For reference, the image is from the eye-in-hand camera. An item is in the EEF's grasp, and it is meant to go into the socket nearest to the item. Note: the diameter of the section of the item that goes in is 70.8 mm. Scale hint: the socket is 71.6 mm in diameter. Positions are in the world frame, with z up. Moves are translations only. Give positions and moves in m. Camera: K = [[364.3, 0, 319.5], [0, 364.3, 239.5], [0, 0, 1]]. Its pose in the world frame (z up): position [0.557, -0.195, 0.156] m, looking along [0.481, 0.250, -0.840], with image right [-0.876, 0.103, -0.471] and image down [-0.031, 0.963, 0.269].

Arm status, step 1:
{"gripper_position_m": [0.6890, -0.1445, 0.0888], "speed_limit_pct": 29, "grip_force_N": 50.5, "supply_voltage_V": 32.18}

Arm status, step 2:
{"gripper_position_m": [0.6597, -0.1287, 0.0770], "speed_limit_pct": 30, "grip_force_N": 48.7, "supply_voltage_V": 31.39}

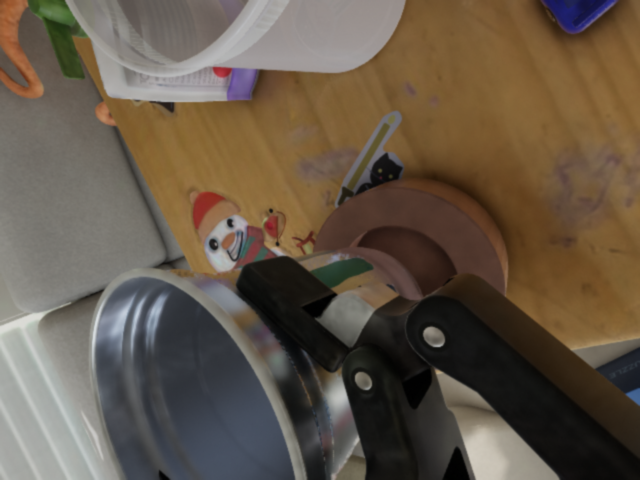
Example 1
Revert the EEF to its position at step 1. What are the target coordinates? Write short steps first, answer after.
Now at [0.6597, -0.1287, 0.0770]
Move by [0.0293, -0.0158, 0.0118]
x: 0.6597 + 0.0293 = 0.6890
y: -0.1287 - 0.0158 = -0.1445
z: 0.0770 + 0.0118 = 0.0888
Answer: [0.6890, -0.1445, 0.0888]
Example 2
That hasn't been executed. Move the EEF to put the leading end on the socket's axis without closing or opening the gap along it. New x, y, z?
[0.6507, -0.1335, 0.0770]
